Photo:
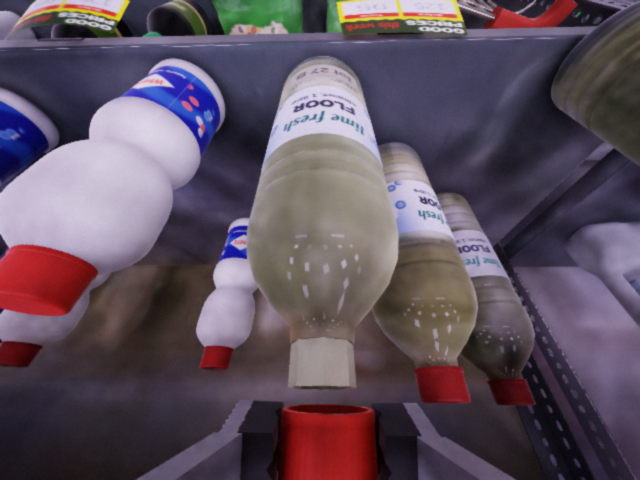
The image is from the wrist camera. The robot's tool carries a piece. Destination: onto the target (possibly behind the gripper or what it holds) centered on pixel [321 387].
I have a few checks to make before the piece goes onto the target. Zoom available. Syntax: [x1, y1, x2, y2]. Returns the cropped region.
[280, 310, 450, 480]
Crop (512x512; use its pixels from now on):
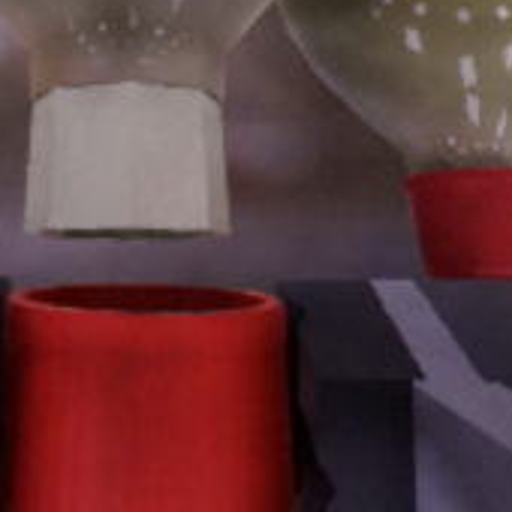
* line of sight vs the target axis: 86.7°
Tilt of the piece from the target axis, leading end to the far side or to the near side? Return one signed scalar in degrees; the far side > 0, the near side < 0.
-4.9
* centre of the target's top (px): [125, 234]
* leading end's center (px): [143, 296]
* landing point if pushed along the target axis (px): [142, 231]
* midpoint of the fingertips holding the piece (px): [142, 335]
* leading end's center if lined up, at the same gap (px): [125, 296]
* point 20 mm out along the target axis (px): [125, 459]
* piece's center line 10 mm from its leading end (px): [144, 417]
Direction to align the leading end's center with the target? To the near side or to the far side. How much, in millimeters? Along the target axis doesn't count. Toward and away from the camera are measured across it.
Hard to tell from this view: probably between 2.0 mm to the near side and 20.0 mm to the far side. A closer look or another angle would help.
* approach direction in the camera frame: [0.01, -0.80, 0.60]
